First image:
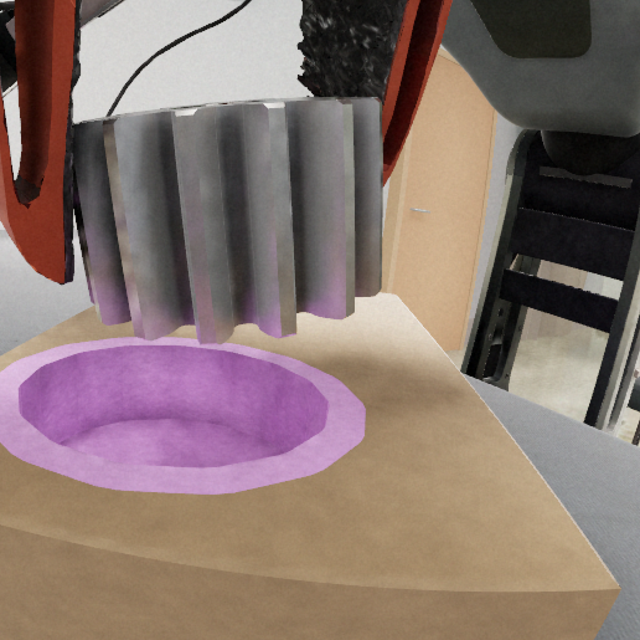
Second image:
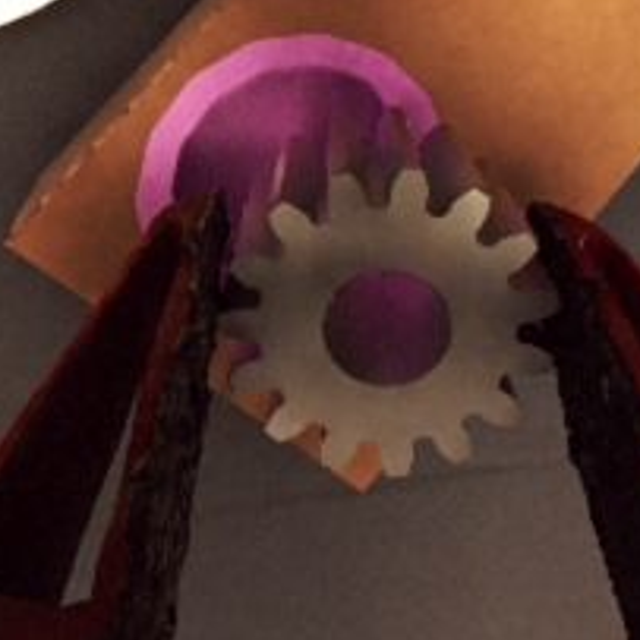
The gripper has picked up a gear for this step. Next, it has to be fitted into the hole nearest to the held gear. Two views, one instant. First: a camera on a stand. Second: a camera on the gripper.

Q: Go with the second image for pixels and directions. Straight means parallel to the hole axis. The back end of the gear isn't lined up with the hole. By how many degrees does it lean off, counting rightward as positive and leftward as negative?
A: -14°
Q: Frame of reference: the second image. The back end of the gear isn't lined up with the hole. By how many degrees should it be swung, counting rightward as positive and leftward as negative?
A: +14°
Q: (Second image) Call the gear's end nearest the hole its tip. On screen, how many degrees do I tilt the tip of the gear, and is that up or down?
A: 3°, down
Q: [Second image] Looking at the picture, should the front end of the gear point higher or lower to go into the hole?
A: lower
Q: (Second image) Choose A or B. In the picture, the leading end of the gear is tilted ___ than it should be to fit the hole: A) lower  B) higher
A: B
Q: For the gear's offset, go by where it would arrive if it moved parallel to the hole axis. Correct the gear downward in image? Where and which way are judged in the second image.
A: No
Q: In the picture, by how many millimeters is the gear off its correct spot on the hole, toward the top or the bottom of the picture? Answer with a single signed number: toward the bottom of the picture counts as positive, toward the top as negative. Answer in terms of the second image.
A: +1.6 mm
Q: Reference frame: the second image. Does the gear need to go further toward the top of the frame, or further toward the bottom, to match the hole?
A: Further toward the top
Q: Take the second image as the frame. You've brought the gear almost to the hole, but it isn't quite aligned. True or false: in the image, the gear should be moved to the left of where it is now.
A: True
